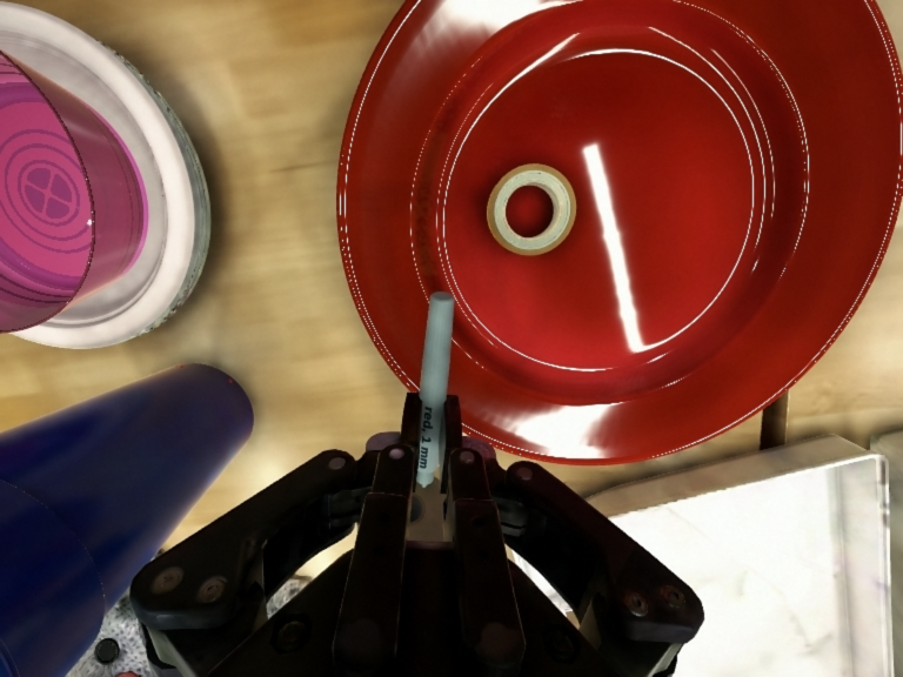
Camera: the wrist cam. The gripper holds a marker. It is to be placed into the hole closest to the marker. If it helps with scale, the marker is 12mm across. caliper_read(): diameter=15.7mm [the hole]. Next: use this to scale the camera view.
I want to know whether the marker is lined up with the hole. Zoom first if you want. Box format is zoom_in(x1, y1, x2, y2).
zoom_in(350, 430, 480, 560)
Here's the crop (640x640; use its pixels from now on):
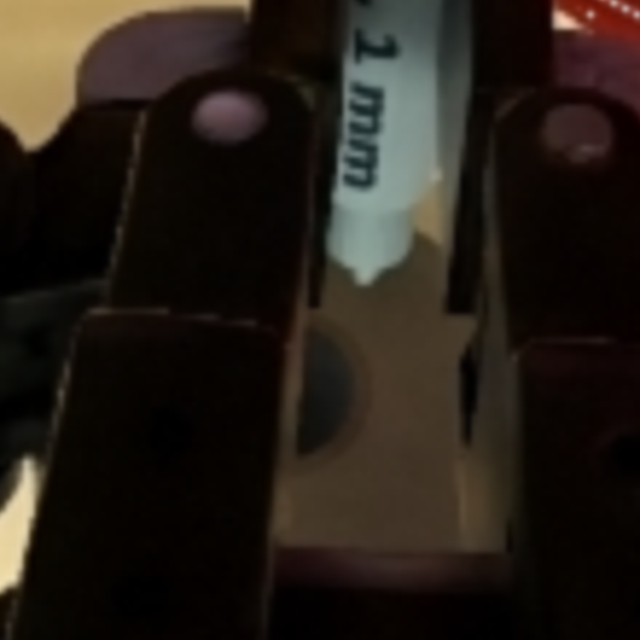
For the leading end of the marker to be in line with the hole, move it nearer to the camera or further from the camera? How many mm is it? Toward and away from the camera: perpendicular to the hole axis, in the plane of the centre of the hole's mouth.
3 mm nearer
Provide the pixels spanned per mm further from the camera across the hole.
8.9
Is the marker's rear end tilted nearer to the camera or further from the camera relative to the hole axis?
Further
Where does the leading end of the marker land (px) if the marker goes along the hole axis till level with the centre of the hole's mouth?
(358, 360)
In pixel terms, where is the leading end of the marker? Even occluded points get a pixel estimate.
(363, 279)
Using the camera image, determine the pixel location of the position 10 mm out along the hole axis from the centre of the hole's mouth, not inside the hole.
(279, 328)
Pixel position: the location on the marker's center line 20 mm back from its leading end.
(377, 138)
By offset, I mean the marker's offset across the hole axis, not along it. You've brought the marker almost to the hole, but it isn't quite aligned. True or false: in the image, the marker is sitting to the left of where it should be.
False
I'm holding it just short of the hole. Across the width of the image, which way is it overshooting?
To the right.
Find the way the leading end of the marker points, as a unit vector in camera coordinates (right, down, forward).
[-0.10, 0.85, 0.51]
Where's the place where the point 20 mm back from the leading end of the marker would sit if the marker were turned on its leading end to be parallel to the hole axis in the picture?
(372, 144)
